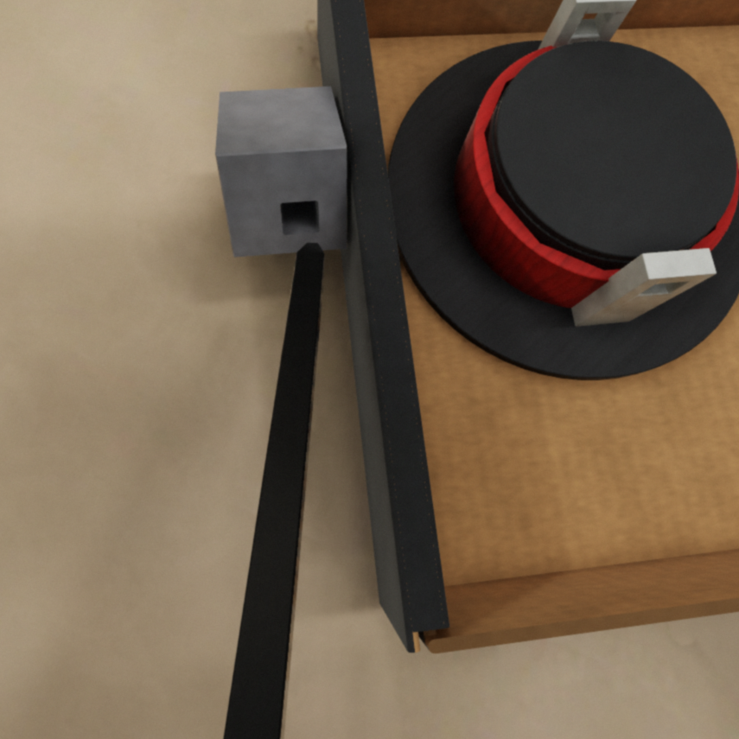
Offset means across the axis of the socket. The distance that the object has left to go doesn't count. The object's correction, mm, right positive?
-1.9 mm
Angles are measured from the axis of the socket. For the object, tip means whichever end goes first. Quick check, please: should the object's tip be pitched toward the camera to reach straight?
Yes
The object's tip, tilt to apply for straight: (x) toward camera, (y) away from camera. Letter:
x
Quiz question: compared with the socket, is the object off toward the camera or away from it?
Toward it
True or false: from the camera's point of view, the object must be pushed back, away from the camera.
True
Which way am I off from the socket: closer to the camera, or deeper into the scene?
Closer to the camera.
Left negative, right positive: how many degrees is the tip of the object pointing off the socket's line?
8°
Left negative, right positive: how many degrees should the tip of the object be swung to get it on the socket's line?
-8°
